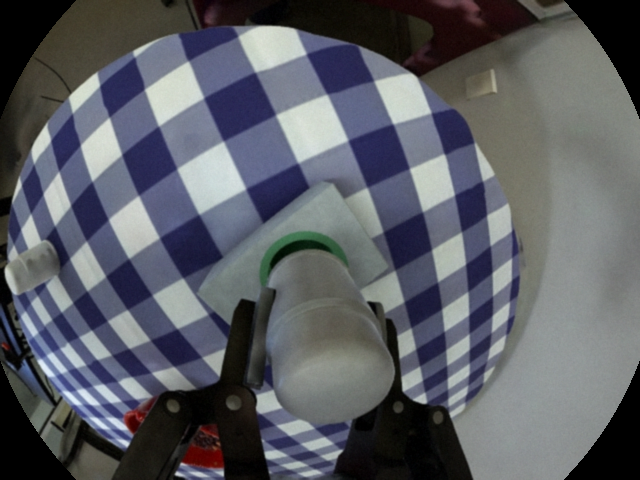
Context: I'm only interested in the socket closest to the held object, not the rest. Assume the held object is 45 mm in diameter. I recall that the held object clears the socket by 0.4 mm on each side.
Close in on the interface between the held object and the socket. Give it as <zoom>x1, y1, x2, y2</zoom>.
<zoom>150, 180, 450, 480</zoom>
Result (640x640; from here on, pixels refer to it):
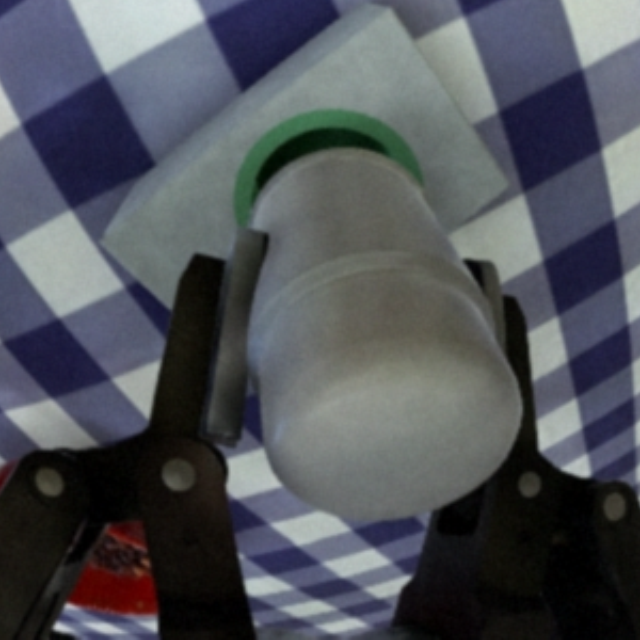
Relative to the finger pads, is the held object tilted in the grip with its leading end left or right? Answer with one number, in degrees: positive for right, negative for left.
0
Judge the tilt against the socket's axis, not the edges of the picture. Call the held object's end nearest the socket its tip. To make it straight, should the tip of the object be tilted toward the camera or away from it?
The tip should be tilted 5° toward the camera.
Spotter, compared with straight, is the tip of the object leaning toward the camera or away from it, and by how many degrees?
Away from the camera, 5°
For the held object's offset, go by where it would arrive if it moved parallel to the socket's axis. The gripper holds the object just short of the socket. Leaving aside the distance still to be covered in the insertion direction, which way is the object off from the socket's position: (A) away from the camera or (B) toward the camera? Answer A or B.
B
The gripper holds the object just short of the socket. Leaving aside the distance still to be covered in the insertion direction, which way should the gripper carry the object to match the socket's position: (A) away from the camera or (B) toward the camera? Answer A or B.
A
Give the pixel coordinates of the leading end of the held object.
(342, 239)
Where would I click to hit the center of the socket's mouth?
(330, 203)
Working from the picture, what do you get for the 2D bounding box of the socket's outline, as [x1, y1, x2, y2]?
[251, 127, 407, 269]
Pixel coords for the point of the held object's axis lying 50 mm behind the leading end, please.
(377, 370)
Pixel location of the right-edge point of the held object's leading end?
(432, 214)
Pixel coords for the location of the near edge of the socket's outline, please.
(311, 130)
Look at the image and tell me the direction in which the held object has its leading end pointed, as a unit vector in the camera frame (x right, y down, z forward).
[-0.14, -0.19, 0.97]
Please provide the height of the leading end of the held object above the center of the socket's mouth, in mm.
27.7 mm
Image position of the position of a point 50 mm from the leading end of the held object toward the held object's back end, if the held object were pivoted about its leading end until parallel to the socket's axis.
(385, 391)
